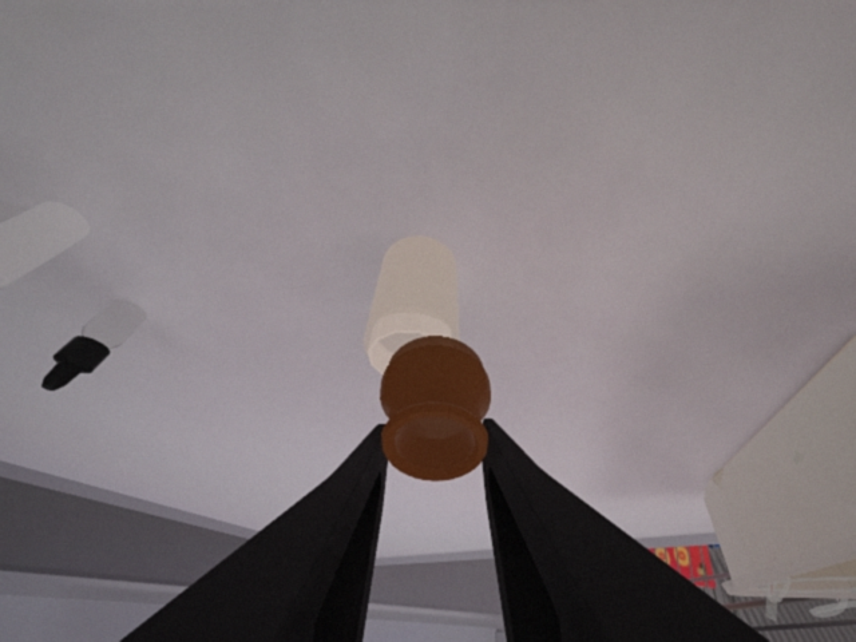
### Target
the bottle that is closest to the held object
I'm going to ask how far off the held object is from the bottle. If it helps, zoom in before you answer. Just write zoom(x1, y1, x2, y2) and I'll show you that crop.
zoom(320, 250, 560, 490)
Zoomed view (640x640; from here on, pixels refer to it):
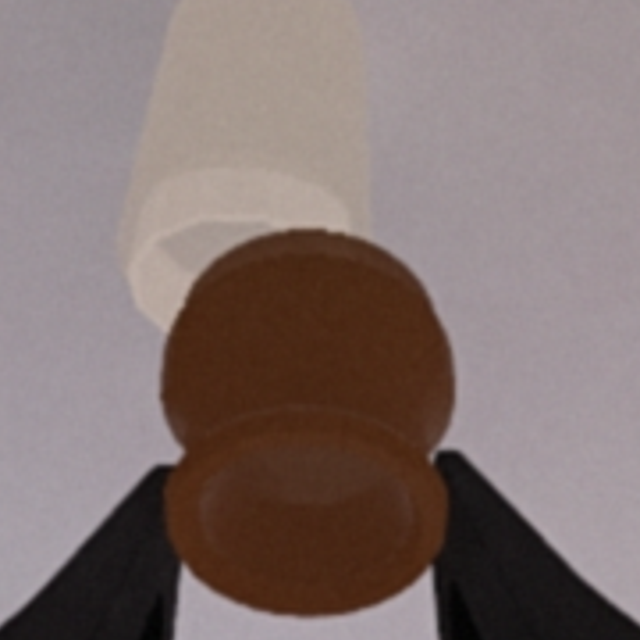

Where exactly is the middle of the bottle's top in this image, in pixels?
(240,290)

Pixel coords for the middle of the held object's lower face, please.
(307,339)

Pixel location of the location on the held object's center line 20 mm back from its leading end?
(306,440)

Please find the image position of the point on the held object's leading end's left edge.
(178,330)

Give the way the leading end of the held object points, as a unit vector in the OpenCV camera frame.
[0.03, -0.49, 0.87]

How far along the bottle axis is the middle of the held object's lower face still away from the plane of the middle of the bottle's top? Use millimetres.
8 mm

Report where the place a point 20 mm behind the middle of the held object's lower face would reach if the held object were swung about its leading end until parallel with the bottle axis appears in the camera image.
(304,465)

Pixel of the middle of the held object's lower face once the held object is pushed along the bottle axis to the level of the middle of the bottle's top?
(308,299)

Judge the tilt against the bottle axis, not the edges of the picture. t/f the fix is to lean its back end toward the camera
false

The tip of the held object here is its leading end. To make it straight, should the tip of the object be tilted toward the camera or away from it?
The tip should be tilted 15° toward the camera.

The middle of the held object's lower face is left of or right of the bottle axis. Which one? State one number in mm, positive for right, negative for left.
+11

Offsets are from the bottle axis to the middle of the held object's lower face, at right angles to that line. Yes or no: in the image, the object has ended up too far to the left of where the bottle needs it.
No
